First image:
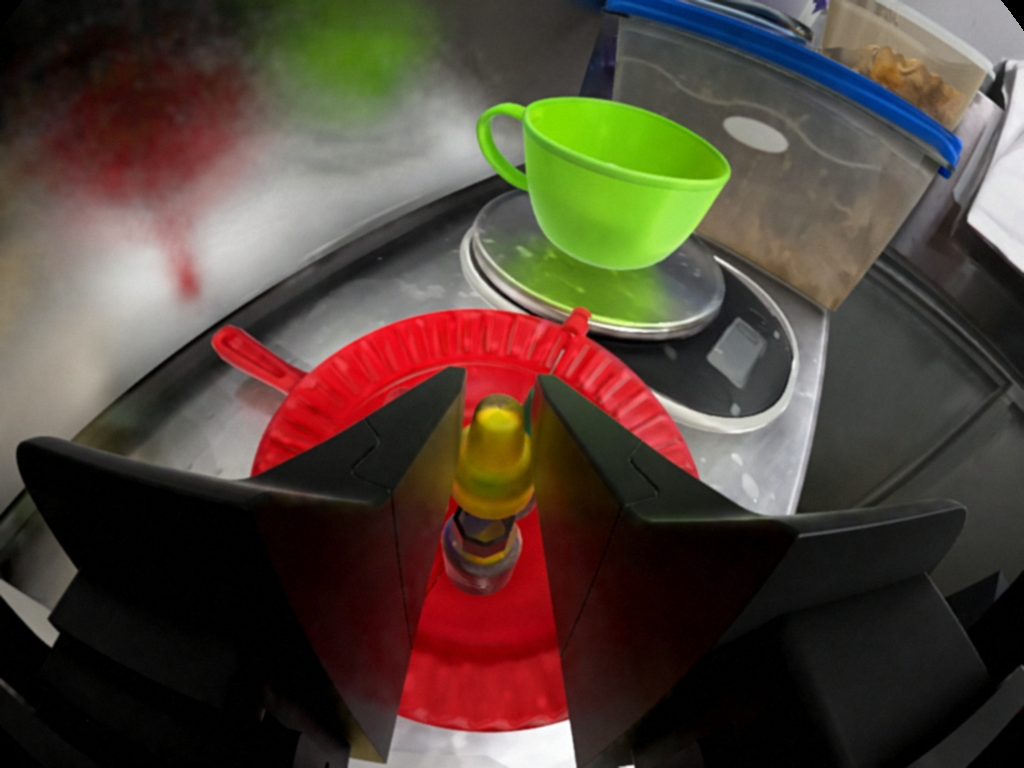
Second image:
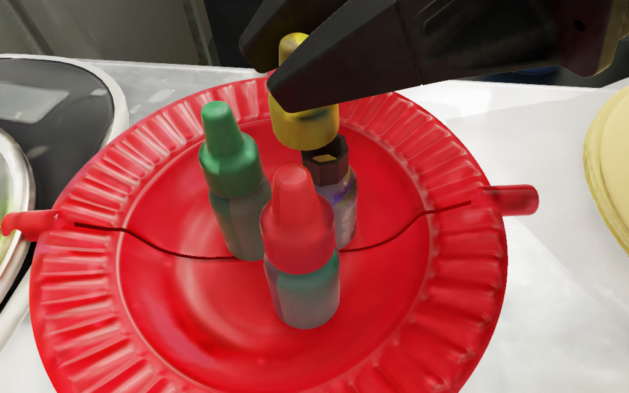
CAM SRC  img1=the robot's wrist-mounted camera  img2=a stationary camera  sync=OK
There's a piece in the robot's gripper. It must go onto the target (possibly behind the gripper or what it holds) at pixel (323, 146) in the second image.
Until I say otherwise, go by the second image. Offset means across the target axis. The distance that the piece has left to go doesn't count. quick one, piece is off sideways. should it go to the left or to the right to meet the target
to the right
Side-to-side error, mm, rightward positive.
-5.2 mm
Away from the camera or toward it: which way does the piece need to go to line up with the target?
away
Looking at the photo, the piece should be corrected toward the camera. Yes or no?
No
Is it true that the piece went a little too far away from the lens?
No
